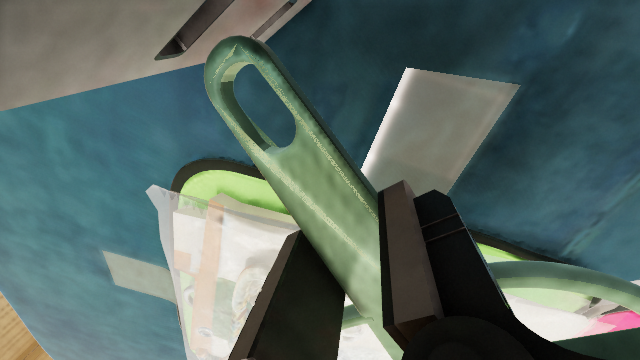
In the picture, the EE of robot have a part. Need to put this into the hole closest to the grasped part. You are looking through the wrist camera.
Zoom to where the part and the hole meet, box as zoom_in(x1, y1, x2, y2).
zoom_in(60, 0, 390, 330)
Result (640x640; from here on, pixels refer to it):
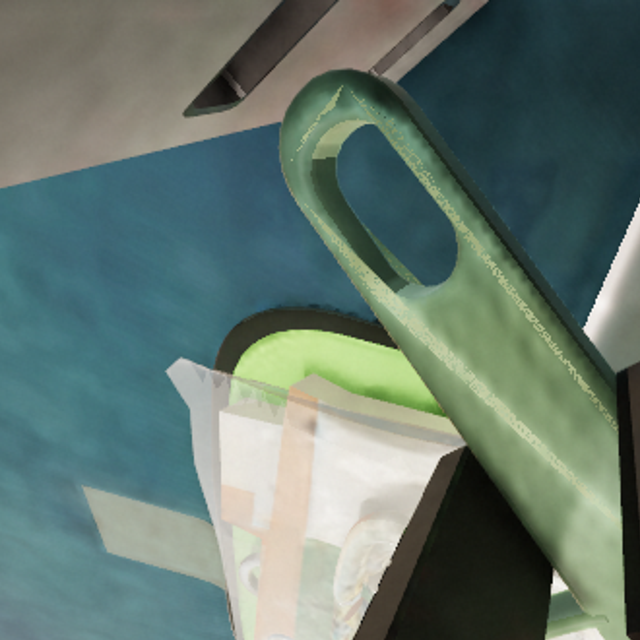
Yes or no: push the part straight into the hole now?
No. Tilt the part's tail end 3° right and 10° farther from the camera, pivoting on its leading end. Then slide it straight in.
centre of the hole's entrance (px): (271, 44)
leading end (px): (313, 89)
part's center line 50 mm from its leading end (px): (541, 425)
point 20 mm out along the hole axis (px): (386, 196)
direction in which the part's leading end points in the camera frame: [-0.55, -0.81, -0.20]
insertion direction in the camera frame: [-0.56, -0.75, -0.36]
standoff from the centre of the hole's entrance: 6.0 mm
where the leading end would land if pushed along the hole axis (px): (276, 39)
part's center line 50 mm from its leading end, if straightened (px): (543, 395)
